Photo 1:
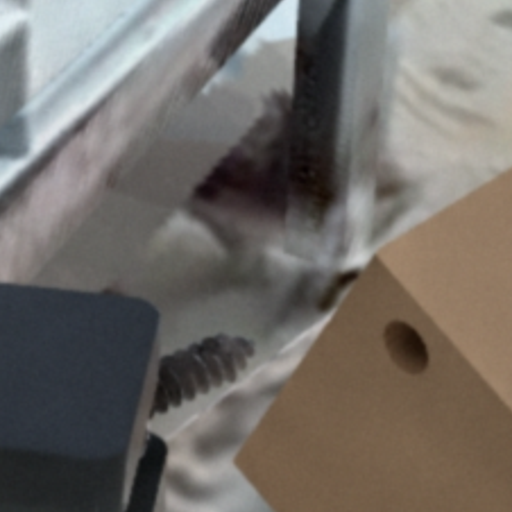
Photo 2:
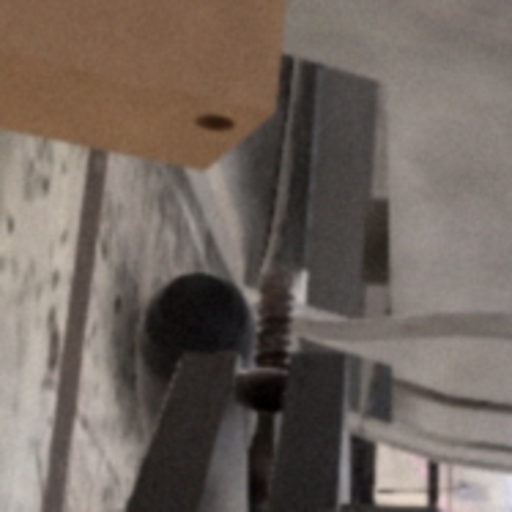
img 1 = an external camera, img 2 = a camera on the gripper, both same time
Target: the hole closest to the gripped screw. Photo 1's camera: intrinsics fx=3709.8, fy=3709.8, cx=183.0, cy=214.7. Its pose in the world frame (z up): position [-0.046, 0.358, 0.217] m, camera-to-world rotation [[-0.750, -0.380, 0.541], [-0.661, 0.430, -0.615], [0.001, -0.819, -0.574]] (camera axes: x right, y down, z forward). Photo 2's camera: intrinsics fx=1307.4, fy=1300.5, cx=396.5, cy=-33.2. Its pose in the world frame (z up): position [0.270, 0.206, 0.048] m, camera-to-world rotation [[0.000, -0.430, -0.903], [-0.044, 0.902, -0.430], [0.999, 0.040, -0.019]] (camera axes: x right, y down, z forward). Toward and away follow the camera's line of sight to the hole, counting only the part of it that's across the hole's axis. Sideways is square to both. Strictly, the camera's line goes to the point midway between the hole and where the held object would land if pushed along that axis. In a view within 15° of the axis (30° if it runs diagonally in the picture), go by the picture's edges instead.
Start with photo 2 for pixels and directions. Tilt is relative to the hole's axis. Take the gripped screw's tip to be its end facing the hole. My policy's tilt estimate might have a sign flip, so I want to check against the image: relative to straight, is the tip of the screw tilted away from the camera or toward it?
The tip is tilted away from the camera.
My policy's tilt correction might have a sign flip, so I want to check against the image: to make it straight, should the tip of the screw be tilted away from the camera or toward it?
The tip should be tilted toward the camera.
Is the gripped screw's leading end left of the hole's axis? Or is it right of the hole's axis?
right
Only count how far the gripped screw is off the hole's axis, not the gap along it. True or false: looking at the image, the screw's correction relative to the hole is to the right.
False
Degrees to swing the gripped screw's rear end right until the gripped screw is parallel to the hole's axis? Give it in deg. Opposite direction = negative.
0
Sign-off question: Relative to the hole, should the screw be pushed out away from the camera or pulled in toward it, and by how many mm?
Out away from the camera, 2 mm
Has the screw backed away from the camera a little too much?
No
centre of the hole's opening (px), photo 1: (405, 347)
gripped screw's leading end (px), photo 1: (251, 346)
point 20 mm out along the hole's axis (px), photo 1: (246, 449)
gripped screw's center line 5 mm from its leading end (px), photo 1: (203, 367)
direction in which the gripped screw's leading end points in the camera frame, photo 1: [0.79, -0.33, 0.51]
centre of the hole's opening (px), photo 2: (214, 122)
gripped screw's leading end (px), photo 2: (278, 267)
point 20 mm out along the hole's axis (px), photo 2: (196, 275)
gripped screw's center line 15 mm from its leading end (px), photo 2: (268, 390)
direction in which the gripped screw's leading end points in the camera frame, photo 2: [0.02, -0.80, 0.60]
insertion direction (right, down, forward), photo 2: [0.04, -0.87, 0.48]
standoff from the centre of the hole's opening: 1.9 cm
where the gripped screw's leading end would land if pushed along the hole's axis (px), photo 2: (291, 124)
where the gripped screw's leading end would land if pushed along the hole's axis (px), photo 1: (404, 251)
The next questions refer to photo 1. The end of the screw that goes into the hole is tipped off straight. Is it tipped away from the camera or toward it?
toward
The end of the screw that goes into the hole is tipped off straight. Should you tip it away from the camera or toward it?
away
